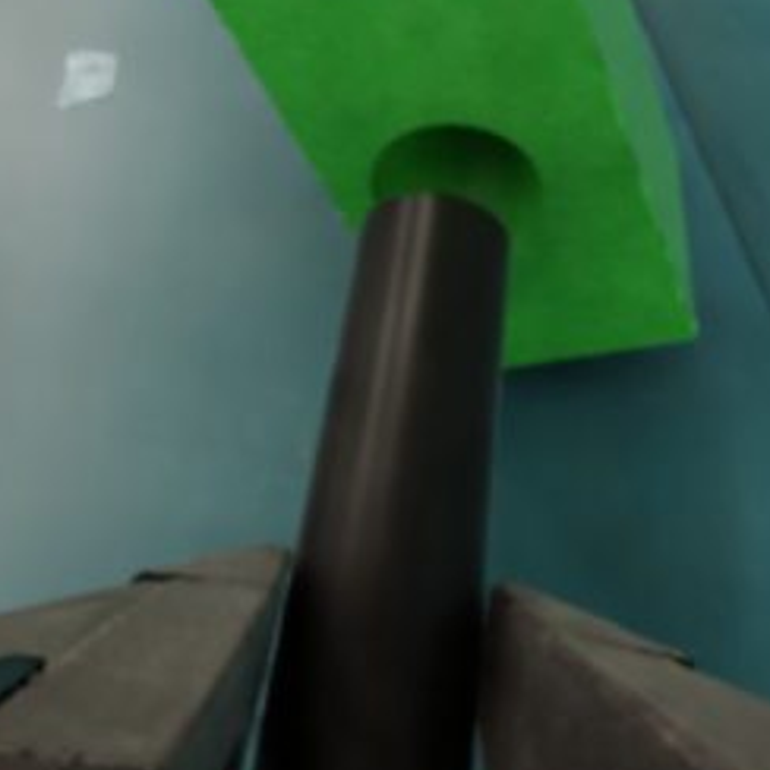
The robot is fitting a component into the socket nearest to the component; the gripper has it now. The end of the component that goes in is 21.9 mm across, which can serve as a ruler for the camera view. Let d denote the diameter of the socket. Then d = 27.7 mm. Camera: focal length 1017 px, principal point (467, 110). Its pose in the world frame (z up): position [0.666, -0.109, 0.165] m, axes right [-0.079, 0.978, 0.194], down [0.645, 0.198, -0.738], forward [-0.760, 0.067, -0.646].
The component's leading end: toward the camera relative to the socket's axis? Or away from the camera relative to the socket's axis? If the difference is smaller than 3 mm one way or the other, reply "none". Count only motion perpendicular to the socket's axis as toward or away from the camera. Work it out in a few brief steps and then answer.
Leading end at (435, 236), socket at (456, 190)
Gap along the axis ≈ 16.0 mm
Pushed straight in, it lands at (446, 160)
Its miss has a component of 28.2 px toward the camera
Scale that way ≈ 4.56 px/mm
Offset = 28.2 / 4.56 = 6.2 mm
=> Toward
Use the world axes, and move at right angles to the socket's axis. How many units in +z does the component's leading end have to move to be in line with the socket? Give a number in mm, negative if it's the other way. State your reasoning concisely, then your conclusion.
Move right ≈ 2.2 mm, along [0.00, 1.00, 0.09]
Move away from the camera ≈ 6.2 mm, along [0.00, 0.09, -1.00]
z: 2.2 × 0.09 + 6.2 × -1.0 = -6.0 mm
=> -6.0
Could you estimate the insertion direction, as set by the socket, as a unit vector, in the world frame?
[-1.00, 0.00, 0.00]
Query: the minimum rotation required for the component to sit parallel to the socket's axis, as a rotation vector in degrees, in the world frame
[0, -8, -1]
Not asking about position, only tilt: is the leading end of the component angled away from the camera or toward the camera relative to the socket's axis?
Toward
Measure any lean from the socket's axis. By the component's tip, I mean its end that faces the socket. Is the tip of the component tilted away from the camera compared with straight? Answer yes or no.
no
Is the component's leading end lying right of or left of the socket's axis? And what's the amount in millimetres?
Left, 2.2 mm
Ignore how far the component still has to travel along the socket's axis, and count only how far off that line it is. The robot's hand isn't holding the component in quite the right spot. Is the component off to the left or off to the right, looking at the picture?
It's off to the left.
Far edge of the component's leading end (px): (430, 277)
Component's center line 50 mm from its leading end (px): (385, 606)
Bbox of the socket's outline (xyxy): [369, 124, 542, 248]
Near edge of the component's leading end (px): (441, 189)
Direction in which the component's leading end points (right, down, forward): [0.09, -0.74, 0.67]
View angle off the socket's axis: 45°
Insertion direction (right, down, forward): [0.08, -0.64, 0.76]
